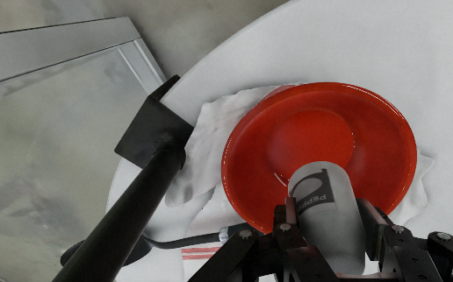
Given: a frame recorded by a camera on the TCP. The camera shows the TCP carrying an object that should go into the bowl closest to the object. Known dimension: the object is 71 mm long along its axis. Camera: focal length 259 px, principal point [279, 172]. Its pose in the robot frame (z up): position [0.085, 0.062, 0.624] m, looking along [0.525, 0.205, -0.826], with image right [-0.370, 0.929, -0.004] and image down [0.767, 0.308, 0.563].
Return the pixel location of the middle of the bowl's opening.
[317, 180]

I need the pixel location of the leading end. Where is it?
[318, 187]

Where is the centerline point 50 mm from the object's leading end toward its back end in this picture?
[330, 240]

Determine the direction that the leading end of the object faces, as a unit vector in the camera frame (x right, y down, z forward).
[0.00, -0.55, 0.84]

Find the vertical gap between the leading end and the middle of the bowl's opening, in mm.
30.2 mm

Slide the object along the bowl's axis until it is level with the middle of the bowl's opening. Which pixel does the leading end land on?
[314, 164]

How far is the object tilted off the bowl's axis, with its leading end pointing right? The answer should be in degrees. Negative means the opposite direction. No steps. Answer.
-1

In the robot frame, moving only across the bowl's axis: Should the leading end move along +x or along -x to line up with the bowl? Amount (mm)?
+x, 13.2 mm

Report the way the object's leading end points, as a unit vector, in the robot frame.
[0.02, 0.00, -1.00]

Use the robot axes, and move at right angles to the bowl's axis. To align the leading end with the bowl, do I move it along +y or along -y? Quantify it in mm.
+y, 9.4 mm

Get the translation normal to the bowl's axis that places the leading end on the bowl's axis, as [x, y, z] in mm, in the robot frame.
[13.2, 9.4, 0.0]

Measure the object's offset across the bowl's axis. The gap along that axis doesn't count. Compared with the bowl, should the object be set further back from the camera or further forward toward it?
Further back

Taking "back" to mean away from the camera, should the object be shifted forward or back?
back
